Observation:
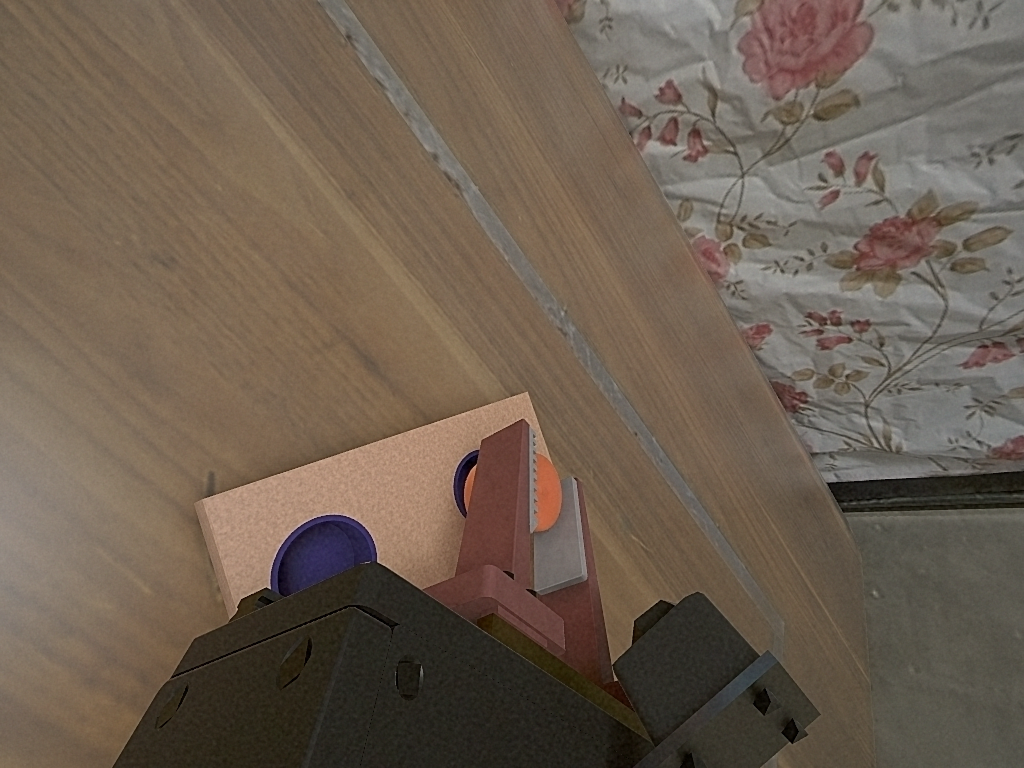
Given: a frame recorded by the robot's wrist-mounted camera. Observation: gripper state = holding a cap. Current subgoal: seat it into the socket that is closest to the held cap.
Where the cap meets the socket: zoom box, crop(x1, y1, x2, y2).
crop(370, 390, 580, 600)
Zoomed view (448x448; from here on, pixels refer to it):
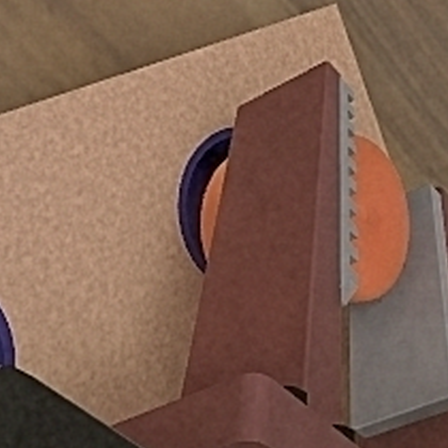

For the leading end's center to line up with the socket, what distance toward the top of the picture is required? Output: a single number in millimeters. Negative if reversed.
3.8

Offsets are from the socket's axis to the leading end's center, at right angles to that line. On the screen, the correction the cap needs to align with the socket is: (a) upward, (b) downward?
(a) upward

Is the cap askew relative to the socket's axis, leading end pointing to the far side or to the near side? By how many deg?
9 degrees to the near side

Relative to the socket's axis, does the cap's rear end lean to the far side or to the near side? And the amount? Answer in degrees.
9 degrees to the far side

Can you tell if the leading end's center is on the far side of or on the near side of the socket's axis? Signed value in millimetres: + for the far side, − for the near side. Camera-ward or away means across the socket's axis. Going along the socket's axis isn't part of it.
-6.8

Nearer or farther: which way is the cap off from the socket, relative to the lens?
Nearer
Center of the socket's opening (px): [246, 207]
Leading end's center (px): [255, 227]
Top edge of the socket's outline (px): [238, 135]
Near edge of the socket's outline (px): [186, 214]
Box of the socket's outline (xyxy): [186, 135, 300, 282]
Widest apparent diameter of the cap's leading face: 157 px
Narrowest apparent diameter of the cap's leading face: 104 px
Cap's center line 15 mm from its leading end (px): [320, 219]
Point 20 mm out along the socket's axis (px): [314, 198]
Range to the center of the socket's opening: 18.2 cm
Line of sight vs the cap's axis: 47 degrees

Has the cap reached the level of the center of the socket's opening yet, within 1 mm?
No
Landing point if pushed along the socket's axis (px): [219, 231]
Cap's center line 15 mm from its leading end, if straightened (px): [310, 221]
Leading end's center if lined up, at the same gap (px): [282, 202]
